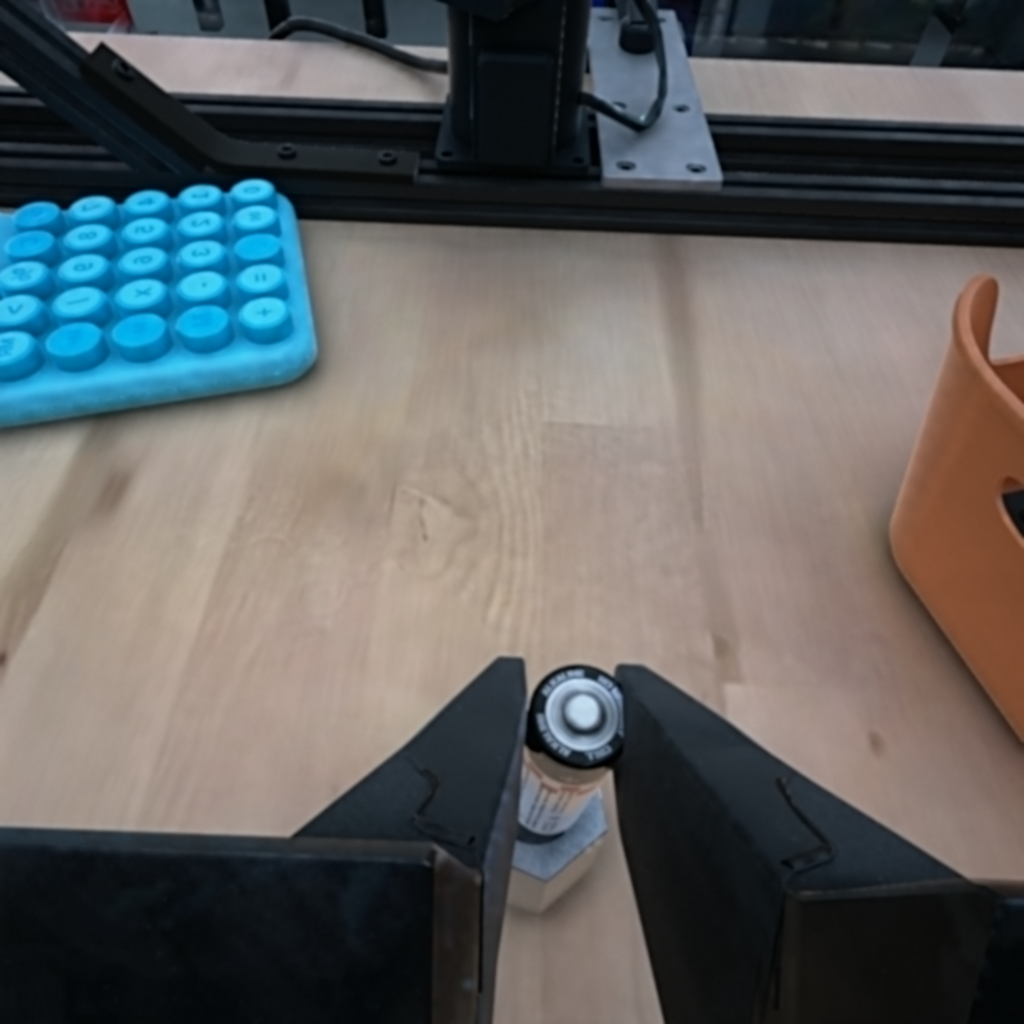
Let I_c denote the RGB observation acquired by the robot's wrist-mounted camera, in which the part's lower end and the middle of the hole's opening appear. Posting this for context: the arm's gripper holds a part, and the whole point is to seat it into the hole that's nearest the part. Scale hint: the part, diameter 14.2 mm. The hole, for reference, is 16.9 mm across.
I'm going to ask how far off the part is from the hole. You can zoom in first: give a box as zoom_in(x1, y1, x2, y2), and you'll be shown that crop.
zoom_in(370, 590, 680, 900)
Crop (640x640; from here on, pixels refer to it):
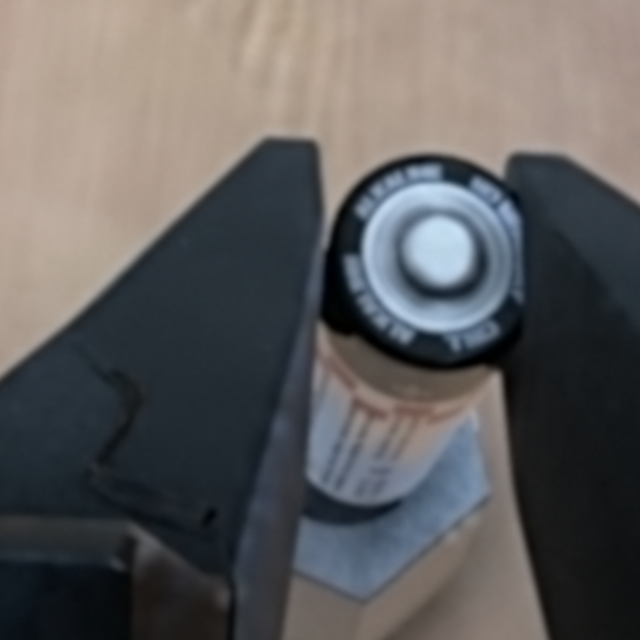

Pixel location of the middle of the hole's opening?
(339, 430)

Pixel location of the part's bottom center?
(364, 421)

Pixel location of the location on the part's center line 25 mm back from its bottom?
(395, 351)

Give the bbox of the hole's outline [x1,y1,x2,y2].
[249, 340, 430, 526]

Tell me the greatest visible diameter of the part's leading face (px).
165 px

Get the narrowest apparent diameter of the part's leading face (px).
154 px

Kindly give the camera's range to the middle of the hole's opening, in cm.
15.4 cm

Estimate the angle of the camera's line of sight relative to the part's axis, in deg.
13.1 degrees

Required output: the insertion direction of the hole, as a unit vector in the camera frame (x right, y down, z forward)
[-0.03, 0.61, 0.79]

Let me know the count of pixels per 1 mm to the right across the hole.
10.7

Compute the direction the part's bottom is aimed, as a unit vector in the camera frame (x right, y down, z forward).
[-0.06, 0.54, 0.84]

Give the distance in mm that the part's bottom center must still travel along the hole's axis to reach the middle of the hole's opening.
5 mm

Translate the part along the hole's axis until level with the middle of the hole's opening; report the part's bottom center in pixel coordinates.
(360, 437)

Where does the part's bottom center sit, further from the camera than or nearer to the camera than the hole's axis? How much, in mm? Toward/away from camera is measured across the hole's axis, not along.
0 mm

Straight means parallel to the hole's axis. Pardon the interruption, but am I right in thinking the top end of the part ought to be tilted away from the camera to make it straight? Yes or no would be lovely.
Yes

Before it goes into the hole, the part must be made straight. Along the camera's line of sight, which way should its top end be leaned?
Away from the camera

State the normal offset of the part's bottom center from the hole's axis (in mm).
2 mm
